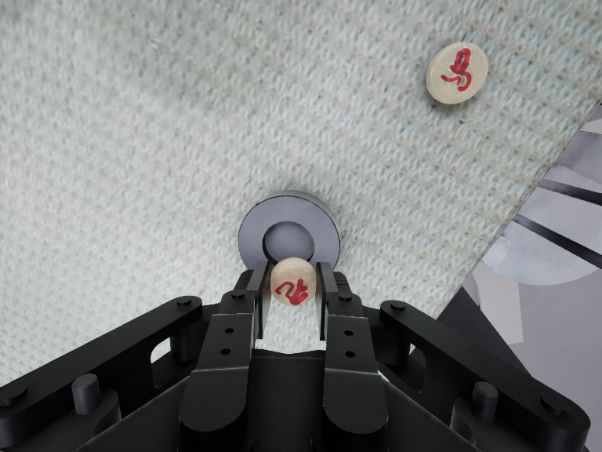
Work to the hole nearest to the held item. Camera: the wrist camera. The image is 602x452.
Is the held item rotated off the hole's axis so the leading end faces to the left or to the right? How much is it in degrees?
left, 7°

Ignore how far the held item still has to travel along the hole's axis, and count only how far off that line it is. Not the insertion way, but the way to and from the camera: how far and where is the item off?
12.4 mm too far from the camera

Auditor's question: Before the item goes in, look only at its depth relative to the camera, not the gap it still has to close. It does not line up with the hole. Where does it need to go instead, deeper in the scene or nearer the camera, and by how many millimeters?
Nearer the camera, 12.4 mm

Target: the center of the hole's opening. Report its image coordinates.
(288, 246)

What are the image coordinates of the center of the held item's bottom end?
(293, 276)

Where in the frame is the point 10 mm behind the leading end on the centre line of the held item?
(293, 286)

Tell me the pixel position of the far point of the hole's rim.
(280, 268)

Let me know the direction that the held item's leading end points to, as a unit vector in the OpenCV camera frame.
[0.00, -0.33, 0.94]

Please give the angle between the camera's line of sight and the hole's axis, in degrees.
24°

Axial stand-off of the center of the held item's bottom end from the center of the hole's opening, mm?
7.4 mm

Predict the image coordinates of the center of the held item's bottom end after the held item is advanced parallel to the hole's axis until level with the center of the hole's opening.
(295, 270)

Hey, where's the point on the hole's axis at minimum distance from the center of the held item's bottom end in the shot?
(285, 251)

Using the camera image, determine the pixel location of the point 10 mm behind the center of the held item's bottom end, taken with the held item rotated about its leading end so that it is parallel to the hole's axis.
(291, 285)
